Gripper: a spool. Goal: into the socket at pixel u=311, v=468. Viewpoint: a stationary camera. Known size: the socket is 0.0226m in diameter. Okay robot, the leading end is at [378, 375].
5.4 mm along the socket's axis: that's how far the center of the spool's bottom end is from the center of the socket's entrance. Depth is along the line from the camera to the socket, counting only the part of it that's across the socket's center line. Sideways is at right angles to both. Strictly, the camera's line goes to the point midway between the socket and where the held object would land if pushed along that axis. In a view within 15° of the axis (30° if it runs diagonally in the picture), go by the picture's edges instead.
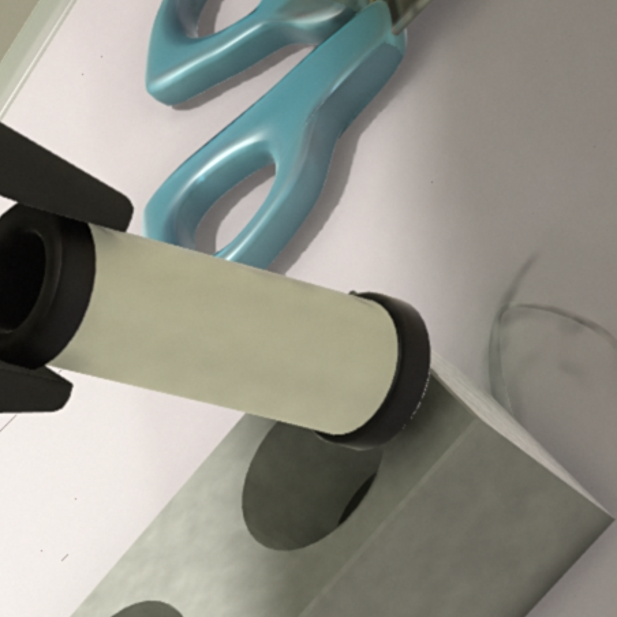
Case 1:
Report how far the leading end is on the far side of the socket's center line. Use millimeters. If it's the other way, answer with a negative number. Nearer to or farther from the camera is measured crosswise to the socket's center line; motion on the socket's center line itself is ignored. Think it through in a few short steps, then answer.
Leading end at [378, 375], socket at [311, 468]
Gap along the axis ≈ 5.4 mm
Pushed straight in, it lands at [406, 395]
Its miss has a component of 33.2 px toward the camera
Scale that way ≈ 5.28 px/mm
Offset = 33.2 / 5.28 = 6.3 mm
So: -6.3

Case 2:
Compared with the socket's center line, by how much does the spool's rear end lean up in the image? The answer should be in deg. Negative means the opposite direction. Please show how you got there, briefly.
Leading end at [378, 375]
50 mm back along its center line: [46, 275]
If it were straight, that would be at [95, 167]
The difference has a component of 116.9 px down in the image
At about 9.26 px/mm, that's 116.9 / 9.26 = 12.6 mm
Its rear end leans asin(12.6 / 50) = 15° that way, so its leading end points up in the image
So: -15

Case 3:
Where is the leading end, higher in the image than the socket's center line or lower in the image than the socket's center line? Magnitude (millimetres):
13.8 mm higher

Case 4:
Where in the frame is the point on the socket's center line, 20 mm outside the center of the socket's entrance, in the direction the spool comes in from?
[205, 395]

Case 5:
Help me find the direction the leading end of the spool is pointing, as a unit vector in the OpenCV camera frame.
[0.83, 0.16, 0.54]

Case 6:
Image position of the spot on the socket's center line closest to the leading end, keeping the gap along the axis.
[283, 449]

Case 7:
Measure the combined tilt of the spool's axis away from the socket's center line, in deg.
15
